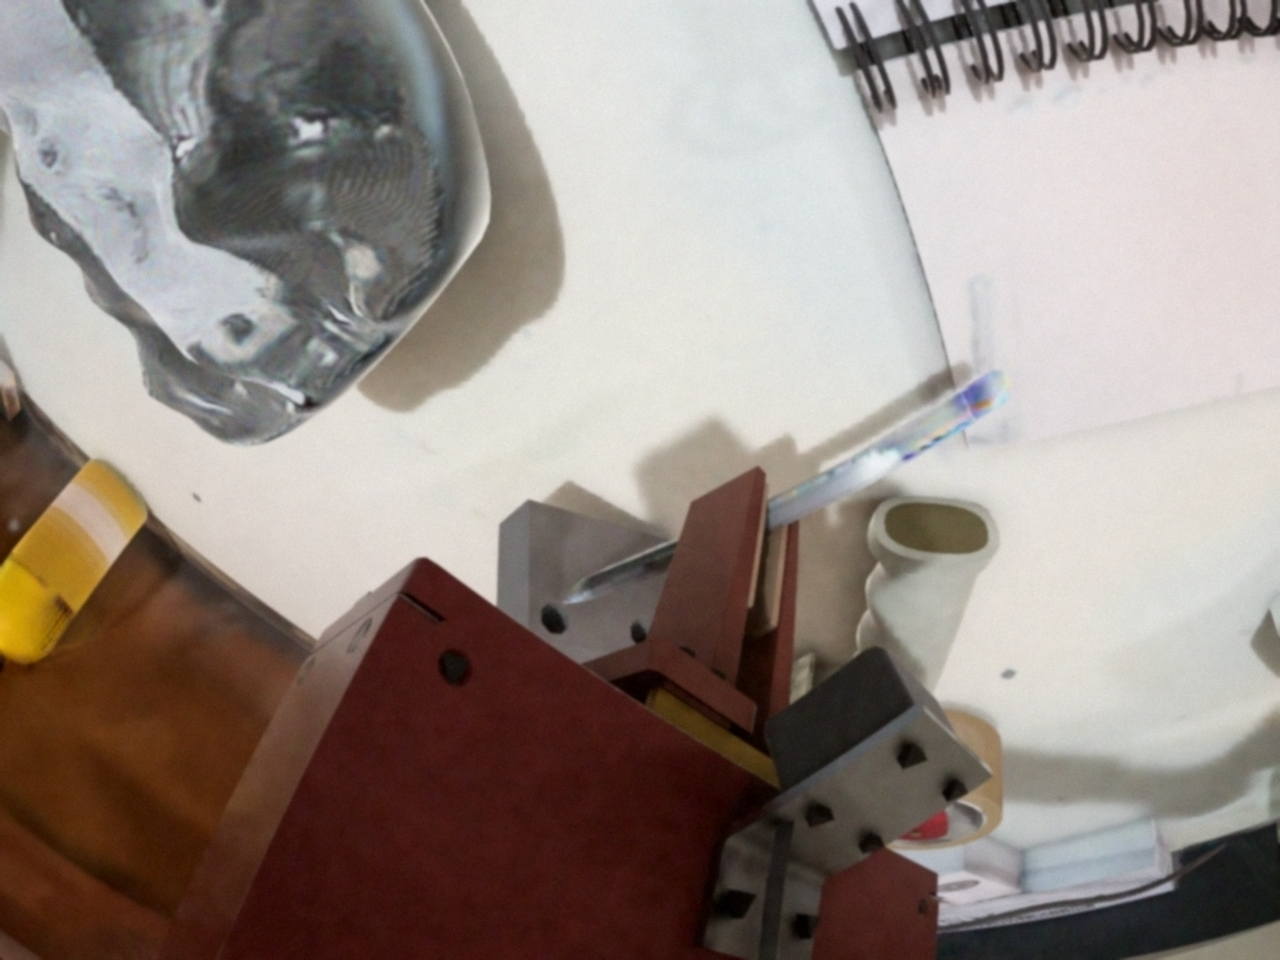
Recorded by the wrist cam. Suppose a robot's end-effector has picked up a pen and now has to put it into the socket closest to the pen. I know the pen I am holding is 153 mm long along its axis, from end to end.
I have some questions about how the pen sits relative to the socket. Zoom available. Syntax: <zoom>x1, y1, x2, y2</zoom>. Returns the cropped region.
<zoom>510, 550, 610, 650</zoom>
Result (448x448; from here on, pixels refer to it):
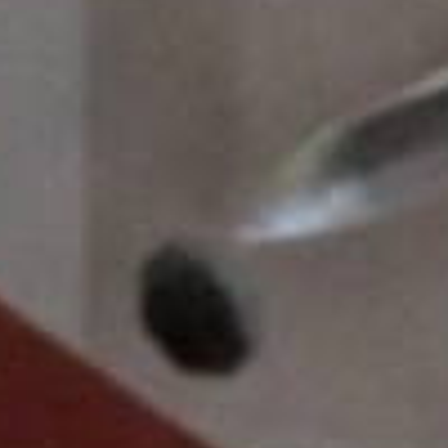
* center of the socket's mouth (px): (202, 307)
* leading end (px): (231, 229)
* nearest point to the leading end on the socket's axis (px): (227, 293)
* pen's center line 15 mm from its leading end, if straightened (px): (343, 165)
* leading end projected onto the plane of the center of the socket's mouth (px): (206, 243)
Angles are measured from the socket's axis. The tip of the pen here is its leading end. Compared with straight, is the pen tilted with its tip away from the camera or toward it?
It's tilted with its tip toward the camera.
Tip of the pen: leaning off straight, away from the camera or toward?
Toward
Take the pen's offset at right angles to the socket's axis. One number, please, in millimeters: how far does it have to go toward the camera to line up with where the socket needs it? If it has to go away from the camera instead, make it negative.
+3 mm
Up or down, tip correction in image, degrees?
Down 4°
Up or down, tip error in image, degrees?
Up 4°
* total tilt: 5°
